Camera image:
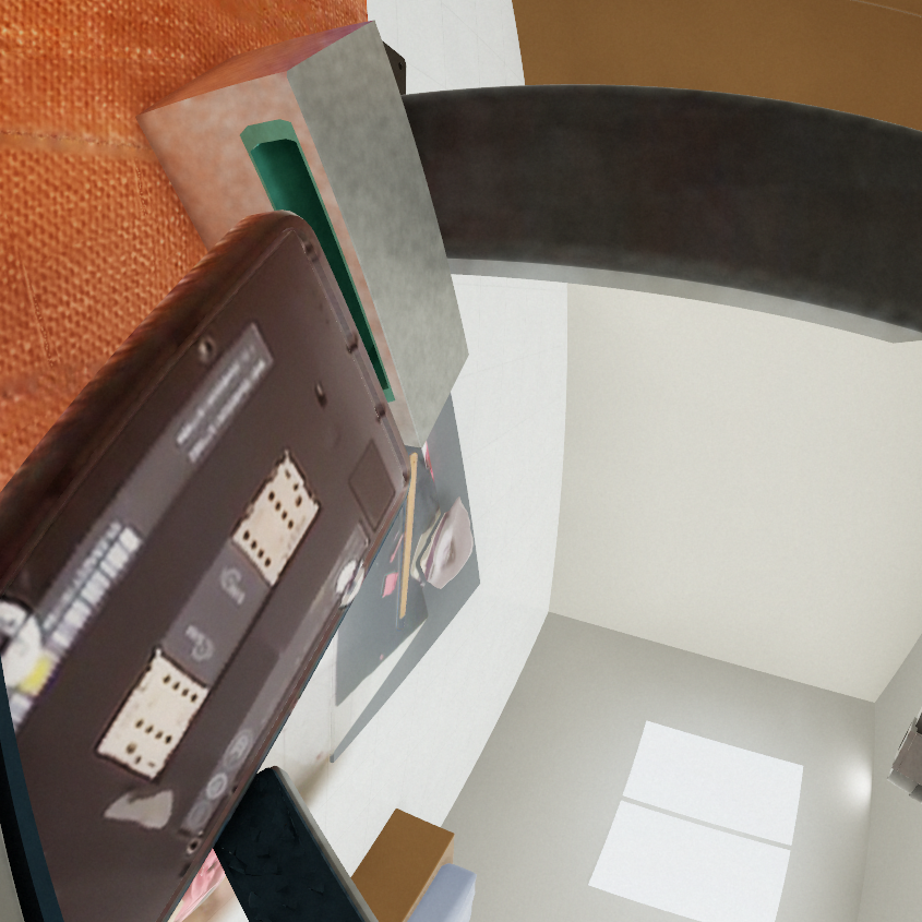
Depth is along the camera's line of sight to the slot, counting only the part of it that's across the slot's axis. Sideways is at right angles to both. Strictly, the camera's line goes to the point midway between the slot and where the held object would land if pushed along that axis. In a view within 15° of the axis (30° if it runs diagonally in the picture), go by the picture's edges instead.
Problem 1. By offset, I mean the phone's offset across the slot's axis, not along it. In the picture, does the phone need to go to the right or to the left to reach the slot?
It needs to go to the left.

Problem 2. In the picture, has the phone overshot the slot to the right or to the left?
It has overshot to the right.

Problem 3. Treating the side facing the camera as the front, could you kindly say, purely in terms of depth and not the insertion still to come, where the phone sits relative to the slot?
In front of it

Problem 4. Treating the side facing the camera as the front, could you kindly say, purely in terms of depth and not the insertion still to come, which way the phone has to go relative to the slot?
Toward the back

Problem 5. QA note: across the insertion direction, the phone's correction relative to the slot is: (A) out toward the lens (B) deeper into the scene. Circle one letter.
B

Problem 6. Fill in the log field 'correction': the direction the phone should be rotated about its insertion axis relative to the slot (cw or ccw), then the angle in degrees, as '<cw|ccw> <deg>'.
cw 2

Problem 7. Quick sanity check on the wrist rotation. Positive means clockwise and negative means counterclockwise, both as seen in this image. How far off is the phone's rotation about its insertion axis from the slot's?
-2°

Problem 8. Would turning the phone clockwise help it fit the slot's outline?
Yes.
